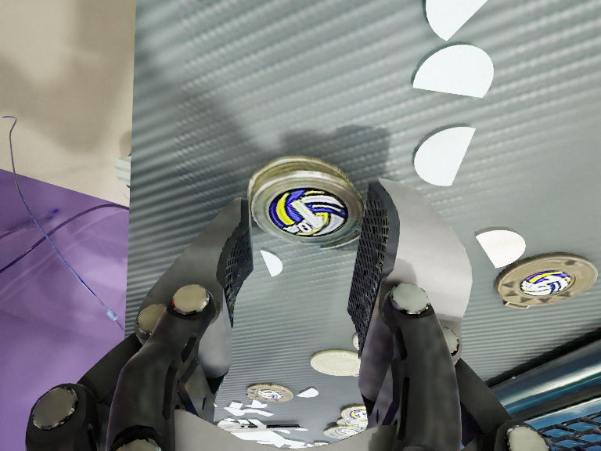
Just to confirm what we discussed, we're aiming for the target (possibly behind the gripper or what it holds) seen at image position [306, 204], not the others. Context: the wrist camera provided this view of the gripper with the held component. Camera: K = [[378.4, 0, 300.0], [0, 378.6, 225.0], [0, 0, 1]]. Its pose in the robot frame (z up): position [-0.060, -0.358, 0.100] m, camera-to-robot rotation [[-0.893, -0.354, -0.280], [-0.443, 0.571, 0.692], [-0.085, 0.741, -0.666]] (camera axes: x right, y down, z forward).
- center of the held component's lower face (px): x=310, y=212
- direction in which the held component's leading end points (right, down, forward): [0.06, -0.81, 0.58]
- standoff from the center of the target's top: 5.4 mm
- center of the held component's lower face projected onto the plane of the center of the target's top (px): x=311, y=202
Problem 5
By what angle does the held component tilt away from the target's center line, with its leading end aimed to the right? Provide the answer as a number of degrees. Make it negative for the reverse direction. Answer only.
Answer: -2
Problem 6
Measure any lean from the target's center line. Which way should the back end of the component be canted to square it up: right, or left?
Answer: It should be canted left.
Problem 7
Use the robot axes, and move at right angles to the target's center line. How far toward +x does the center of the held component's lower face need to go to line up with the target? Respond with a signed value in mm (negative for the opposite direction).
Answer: 1.2
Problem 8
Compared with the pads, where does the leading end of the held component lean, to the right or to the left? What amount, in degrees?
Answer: Unclear from this view: somewhere between 33° left and 6° right. I'd look again from closer, or from another side.
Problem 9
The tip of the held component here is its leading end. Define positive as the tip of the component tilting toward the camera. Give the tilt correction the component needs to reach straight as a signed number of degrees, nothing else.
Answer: -6
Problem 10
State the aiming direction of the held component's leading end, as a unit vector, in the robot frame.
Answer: [0.07, -0.09, -0.99]
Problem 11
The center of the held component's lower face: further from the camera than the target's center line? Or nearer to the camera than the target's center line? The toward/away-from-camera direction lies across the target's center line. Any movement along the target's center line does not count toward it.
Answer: nearer
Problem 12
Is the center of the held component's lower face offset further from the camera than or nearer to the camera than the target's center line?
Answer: nearer
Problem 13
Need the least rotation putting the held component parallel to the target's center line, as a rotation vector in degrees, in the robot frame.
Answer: [5, 4, 0]
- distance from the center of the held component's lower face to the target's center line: 2.4 mm
